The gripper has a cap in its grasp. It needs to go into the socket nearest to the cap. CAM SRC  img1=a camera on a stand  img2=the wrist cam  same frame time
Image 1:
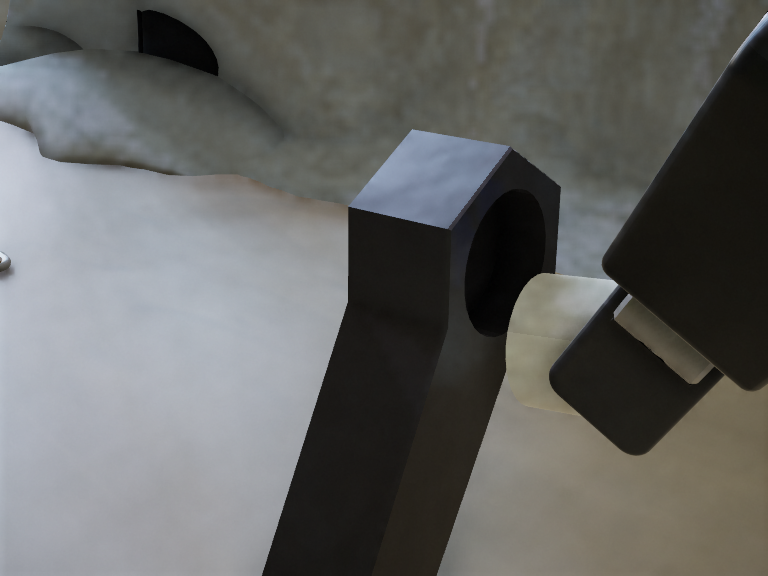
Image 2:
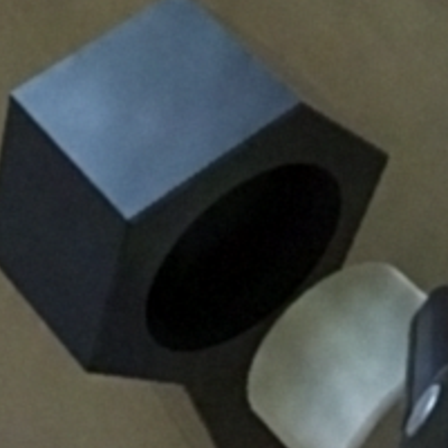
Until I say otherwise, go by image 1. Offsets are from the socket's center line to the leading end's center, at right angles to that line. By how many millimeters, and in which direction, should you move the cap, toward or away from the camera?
2.0 mm toward the camera

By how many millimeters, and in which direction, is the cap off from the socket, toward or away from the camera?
2.0 mm away from the camera

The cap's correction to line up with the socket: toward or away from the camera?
Toward

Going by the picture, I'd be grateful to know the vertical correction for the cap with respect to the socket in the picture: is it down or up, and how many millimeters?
Up, 12.8 mm

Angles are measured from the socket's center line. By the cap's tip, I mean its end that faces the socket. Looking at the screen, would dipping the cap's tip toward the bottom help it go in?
No

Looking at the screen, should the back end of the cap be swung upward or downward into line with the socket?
downward

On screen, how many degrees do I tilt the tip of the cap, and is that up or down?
7°, up
